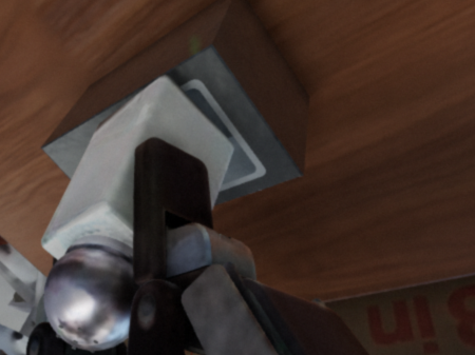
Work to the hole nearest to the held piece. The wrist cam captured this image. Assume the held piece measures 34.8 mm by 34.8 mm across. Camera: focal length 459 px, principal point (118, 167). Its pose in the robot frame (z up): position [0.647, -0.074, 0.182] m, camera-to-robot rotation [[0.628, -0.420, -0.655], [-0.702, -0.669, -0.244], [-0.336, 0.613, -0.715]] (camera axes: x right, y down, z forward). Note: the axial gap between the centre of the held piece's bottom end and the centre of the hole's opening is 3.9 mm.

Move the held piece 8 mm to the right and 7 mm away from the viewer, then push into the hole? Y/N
No. Roll the held piece 6° clockwise, as seen from its back end. Then make that move, and guide it straight in.
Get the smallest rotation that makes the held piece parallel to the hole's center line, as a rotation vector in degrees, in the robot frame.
[-1, 0, 0]
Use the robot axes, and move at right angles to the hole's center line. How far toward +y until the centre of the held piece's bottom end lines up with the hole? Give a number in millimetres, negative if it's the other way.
-10
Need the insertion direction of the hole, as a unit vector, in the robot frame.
[0.00, 0.00, -1.00]
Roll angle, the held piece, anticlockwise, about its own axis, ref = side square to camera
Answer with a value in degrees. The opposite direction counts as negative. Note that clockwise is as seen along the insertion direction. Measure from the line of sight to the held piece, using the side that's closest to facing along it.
-28
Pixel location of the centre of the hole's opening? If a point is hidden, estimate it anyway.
(183, 150)
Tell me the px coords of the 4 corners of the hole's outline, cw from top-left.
(112, 132), (196, 85), (259, 171), (172, 203)
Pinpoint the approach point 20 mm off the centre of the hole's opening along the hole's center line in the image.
(168, 186)
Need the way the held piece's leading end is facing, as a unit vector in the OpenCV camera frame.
[0.32, -0.63, 0.71]
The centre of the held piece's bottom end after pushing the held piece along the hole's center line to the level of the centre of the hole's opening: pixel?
(168, 127)
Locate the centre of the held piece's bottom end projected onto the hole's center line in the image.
(180, 157)
